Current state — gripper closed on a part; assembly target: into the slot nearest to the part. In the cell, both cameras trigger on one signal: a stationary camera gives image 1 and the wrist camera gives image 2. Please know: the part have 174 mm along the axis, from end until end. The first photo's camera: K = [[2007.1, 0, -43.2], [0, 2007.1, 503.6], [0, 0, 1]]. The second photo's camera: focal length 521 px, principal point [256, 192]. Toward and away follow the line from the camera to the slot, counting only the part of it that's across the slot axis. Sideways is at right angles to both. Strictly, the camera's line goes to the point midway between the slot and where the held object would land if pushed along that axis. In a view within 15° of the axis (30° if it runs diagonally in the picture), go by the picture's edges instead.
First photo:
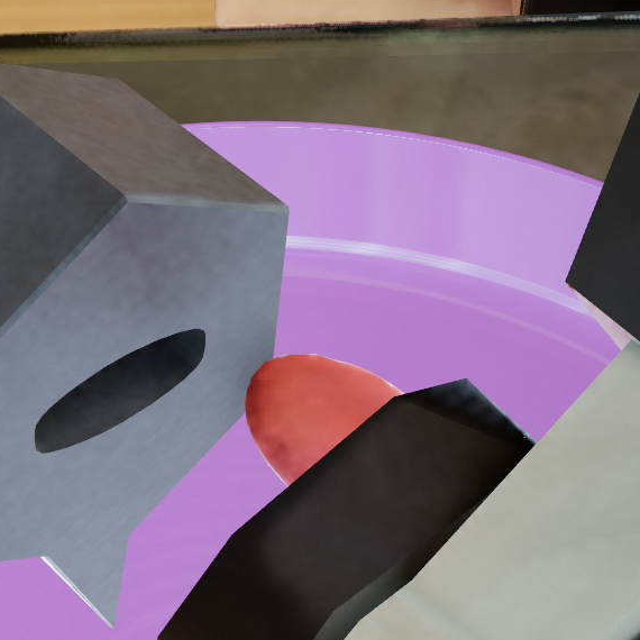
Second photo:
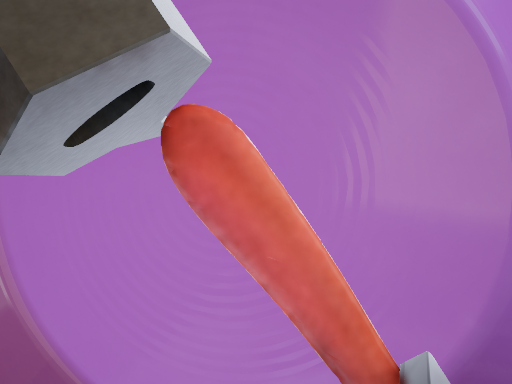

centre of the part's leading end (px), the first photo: [265, 363]
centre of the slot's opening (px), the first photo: [121, 390]
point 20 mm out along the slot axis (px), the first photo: [238, 494]
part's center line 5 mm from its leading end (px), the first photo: [295, 391]
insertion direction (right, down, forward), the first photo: [-0.58, -0.59, 0.56]
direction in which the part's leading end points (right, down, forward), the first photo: [-0.58, -0.65, 0.48]
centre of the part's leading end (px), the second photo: [173, 108]
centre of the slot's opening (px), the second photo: [109, 114]
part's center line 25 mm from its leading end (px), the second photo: [241, 206]
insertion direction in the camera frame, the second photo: [-0.55, -0.83, 0.09]
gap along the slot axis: 9 mm
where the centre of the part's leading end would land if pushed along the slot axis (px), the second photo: [151, 75]
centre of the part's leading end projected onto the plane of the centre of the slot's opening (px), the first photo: [214, 322]
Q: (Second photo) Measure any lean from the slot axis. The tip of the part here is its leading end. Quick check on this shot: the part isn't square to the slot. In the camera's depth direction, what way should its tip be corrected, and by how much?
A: Away from the camera, 5.4°
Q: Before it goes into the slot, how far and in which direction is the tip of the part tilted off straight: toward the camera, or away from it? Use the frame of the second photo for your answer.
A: 5.4° toward the camera
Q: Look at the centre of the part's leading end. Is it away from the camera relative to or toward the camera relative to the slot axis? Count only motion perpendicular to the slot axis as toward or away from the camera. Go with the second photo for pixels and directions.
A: toward
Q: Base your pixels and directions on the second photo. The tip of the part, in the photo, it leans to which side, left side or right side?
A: left
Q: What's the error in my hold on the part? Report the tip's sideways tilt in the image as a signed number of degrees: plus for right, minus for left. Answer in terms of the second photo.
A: -1.5°
